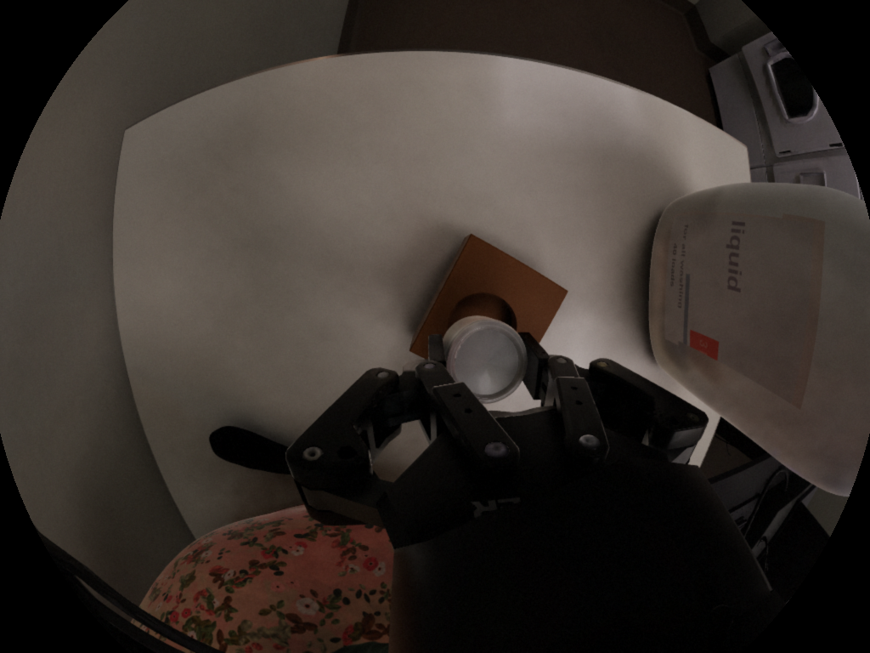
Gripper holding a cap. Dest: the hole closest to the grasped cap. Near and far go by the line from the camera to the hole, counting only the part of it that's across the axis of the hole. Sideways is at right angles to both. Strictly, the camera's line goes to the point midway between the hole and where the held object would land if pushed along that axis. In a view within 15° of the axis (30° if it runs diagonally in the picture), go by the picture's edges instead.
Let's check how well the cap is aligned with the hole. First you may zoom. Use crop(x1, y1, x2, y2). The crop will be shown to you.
crop(340, 270, 510, 440)
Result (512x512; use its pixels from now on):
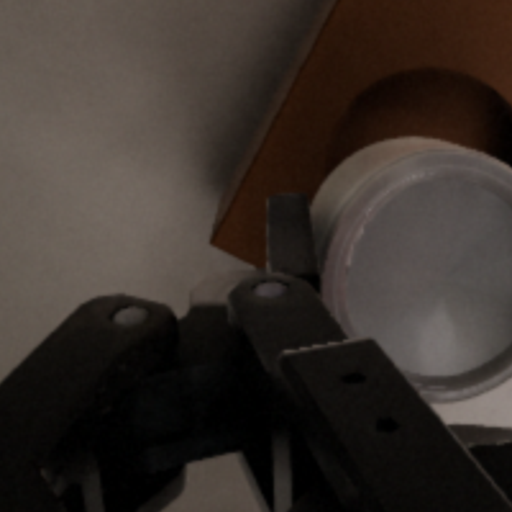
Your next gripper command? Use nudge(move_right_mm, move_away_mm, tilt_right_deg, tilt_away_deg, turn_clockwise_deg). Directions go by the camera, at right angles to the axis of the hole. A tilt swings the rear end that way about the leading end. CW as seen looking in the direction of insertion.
nudge(10.1, -5.4, -4, 6, 0)
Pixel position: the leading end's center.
(414,254)
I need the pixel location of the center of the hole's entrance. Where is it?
(429,176)
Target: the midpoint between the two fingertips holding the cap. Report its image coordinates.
(419,237)
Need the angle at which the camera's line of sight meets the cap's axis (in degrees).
14
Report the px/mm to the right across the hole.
4.7
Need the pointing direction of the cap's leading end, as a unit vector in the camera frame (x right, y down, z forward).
[-0.02, -0.11, 0.99]
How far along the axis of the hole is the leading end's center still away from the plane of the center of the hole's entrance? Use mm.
23 mm
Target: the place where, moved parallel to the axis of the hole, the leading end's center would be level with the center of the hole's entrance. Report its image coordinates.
(399,220)
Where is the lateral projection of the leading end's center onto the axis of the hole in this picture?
(448,205)
